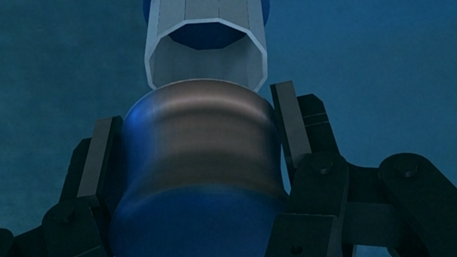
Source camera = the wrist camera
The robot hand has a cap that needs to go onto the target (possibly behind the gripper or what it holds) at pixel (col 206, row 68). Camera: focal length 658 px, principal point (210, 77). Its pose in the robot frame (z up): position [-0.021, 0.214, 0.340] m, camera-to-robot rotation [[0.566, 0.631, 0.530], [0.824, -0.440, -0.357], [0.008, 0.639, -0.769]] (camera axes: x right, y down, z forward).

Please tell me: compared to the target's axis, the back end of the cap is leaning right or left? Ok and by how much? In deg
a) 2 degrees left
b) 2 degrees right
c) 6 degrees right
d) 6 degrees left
b
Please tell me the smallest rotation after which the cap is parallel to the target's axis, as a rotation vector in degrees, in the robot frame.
[0, -4, 0]
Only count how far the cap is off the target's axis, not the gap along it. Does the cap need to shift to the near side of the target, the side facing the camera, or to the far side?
near
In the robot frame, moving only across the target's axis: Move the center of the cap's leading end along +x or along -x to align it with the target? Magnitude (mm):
-x, 2 mm
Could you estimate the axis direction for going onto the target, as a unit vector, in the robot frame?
[0.00, 0.00, -1.00]
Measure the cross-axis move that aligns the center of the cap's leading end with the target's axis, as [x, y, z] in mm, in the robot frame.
[-1.6, 3.1, 0.0]
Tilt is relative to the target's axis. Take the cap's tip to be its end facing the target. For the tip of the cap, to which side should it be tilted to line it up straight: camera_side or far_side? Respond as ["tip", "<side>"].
["tip", "far_side"]
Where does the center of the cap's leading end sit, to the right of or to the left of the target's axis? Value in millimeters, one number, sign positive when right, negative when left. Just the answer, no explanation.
-2
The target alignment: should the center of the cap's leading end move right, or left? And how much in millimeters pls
right, 2 mm
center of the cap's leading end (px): (201, 135)
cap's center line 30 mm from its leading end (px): (204, 221)
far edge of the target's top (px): (206, 114)
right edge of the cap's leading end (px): (280, 133)
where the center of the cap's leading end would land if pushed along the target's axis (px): (201, 76)
